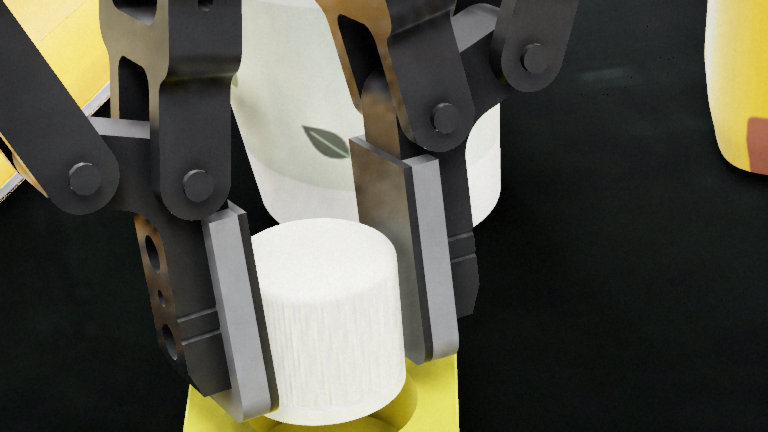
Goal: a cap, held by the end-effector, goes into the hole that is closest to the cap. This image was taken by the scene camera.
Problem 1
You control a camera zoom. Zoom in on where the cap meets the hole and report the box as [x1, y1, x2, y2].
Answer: [140, 112, 460, 432]
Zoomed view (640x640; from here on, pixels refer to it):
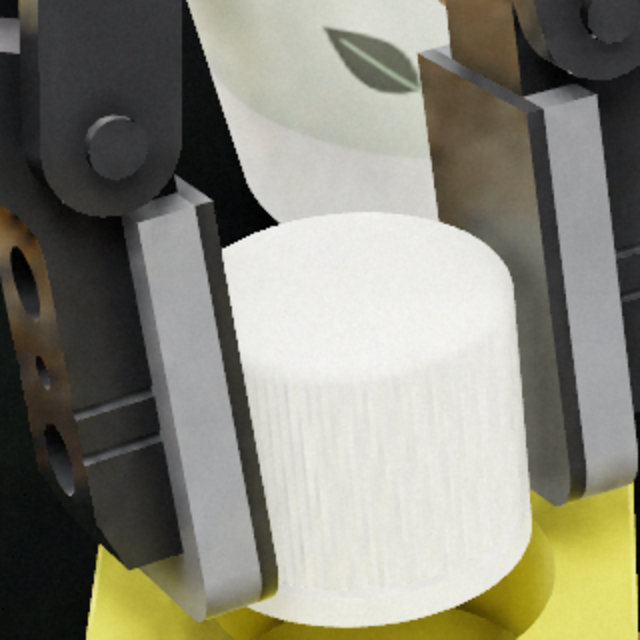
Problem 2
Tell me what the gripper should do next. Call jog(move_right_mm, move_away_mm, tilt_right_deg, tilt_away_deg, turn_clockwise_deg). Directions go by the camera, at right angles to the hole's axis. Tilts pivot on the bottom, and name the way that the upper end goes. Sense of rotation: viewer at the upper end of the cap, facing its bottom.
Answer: jog(1.0, -1.8, 3, -5, 0)
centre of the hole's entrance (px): (379, 571)
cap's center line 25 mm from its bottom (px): (343, 289)
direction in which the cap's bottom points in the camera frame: [0.07, 0.88, 0.47]
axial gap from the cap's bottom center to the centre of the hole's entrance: 0.3 cm
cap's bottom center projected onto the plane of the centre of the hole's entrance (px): (368, 559)
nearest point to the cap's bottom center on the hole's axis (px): (378, 548)
